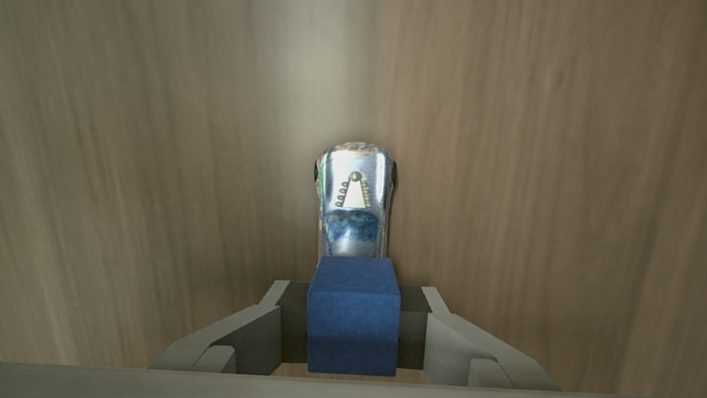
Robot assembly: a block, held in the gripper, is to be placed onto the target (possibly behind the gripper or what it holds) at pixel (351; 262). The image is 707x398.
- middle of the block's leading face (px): [355, 288]
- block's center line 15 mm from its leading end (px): [353, 313]
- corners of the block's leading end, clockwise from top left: [321, 255], [390, 257], [387, 320], [321, 317]
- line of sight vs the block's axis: 29°
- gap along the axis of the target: 8.5 mm
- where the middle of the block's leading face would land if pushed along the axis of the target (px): [355, 276]
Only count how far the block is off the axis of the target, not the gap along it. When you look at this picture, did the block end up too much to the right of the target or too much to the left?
right
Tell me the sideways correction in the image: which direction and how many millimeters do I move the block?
Left, 2.3 mm
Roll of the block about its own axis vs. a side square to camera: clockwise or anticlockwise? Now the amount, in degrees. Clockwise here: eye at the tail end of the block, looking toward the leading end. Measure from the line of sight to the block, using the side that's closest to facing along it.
1° anticlockwise
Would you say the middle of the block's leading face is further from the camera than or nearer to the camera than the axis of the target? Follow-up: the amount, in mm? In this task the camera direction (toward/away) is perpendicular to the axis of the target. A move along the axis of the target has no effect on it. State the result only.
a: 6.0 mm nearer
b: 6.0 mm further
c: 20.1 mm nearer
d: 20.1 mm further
b
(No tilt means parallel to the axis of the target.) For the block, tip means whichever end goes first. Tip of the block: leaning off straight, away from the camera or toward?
Away
